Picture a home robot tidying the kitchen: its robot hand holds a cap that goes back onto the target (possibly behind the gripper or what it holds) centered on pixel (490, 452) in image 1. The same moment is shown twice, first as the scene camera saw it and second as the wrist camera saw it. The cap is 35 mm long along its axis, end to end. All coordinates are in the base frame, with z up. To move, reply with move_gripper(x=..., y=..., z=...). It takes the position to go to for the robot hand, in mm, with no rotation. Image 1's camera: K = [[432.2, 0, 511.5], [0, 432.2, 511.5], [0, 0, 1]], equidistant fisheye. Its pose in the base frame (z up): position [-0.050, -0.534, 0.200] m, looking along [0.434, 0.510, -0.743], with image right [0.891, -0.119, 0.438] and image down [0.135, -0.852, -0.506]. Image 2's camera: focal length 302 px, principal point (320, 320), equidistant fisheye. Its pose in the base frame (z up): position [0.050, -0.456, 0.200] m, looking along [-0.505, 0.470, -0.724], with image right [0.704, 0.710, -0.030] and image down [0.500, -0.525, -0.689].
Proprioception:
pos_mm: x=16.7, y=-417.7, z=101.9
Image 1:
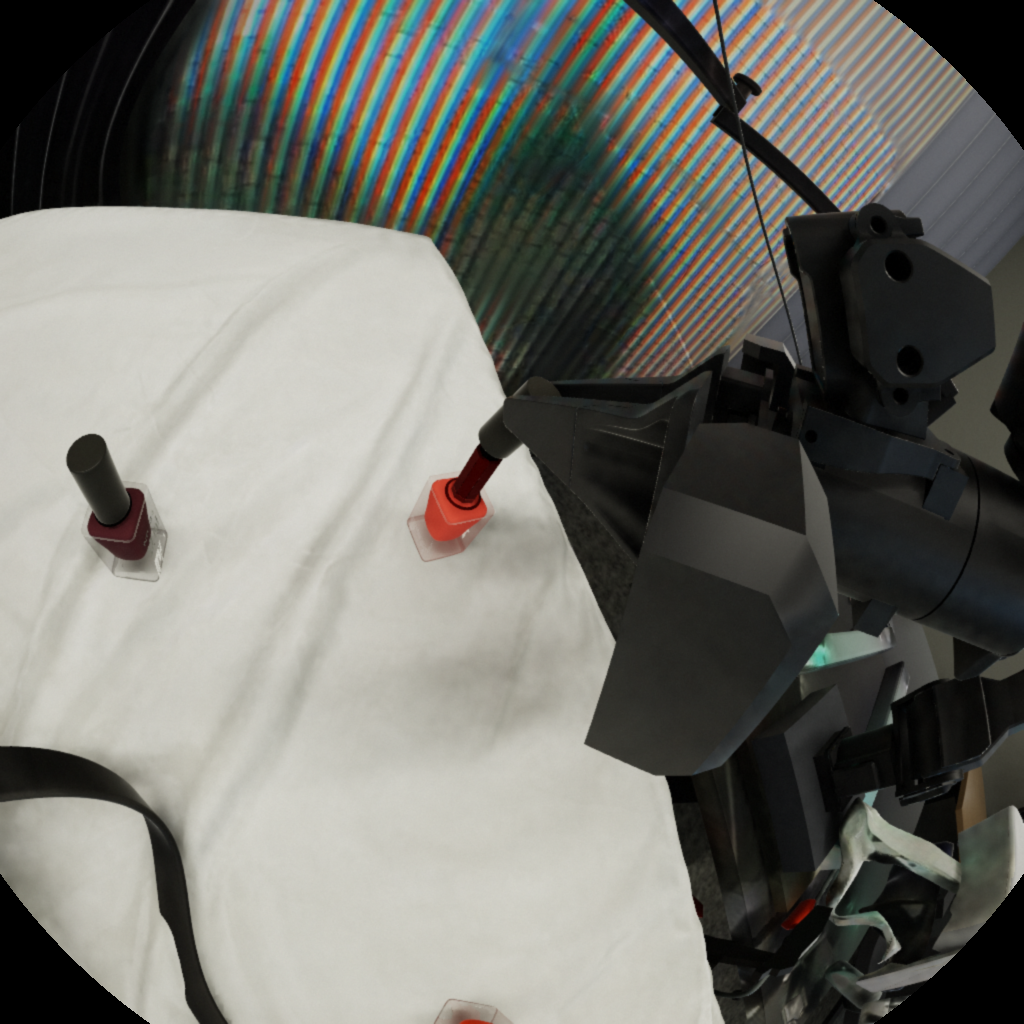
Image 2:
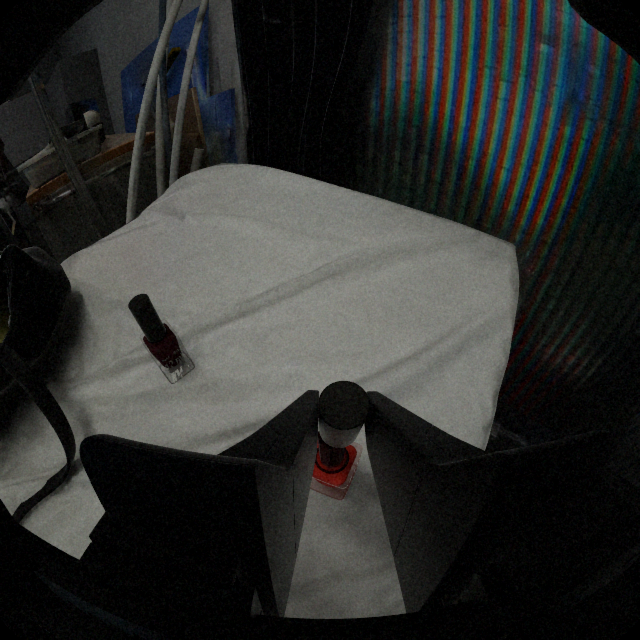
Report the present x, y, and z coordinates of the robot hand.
x=16.7, y=-417.7, z=101.9
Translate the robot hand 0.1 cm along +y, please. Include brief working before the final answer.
Now at x=16.7, y=-417.7, z=101.9
Move by x=0.0, y=1.0, z=0.0
x: 16.7 + 0.0 = 16.7
y: -417.7 + 1.0 = -416.7
z: 101.9 + 0.0 = 101.9
So: move_gripper(x=16.7, y=-416.7, z=101.9)
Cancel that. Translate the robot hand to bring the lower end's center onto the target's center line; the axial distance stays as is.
move_gripper(x=15.7, y=-421.1, z=101.9)
